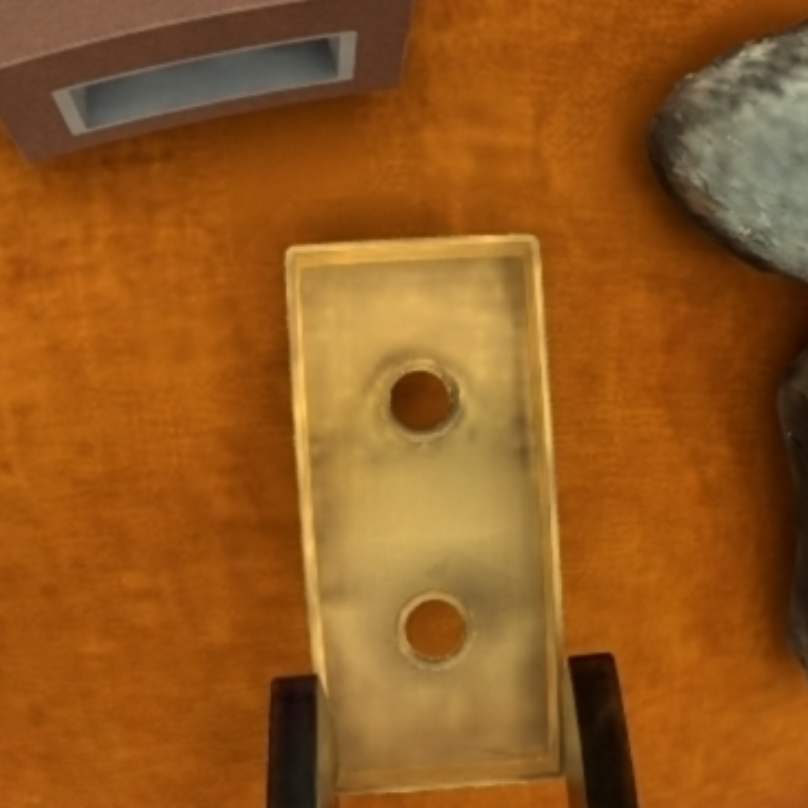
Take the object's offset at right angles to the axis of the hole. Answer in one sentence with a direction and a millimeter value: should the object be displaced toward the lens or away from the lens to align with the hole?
It should be displaced 11.5 mm toward the lens.
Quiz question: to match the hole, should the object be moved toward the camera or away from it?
Toward it
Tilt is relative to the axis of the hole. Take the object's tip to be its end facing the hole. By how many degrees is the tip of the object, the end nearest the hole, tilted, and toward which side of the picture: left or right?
9° to the right
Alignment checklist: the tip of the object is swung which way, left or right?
right
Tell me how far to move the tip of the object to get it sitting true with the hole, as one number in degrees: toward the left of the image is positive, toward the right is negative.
9°
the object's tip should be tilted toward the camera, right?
no
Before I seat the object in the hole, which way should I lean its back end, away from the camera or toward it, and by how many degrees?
Toward the camera, by 5 degrees.
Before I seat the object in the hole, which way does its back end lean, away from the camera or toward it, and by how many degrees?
Away from the camera, by 5 degrees.
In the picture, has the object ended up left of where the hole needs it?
No
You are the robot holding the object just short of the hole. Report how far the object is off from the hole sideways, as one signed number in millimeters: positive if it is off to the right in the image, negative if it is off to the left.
+26.7 mm
